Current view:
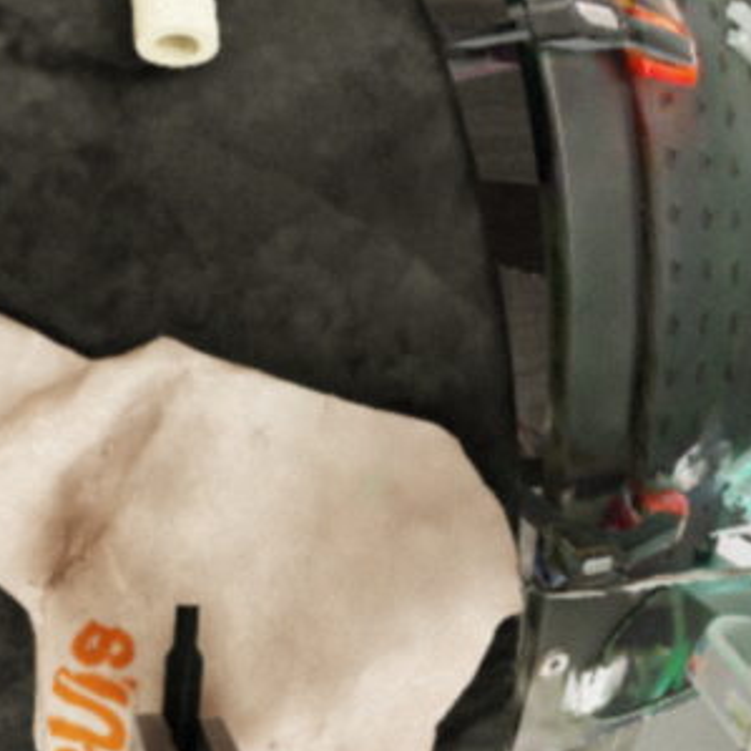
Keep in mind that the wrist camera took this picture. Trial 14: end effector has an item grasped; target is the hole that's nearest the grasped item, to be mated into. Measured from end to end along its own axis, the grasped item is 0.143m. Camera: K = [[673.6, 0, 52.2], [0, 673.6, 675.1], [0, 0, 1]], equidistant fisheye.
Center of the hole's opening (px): (177, 46)
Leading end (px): (187, 603)
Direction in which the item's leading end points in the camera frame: [0.01, -0.96, -0.27]
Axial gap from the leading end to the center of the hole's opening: 140.8 mm
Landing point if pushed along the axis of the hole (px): (178, 59)
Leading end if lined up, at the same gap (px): (186, 609)

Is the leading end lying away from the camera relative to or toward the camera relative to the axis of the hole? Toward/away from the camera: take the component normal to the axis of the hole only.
Away

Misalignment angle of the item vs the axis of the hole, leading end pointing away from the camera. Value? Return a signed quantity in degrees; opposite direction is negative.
3
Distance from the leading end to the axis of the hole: 6.3 mm
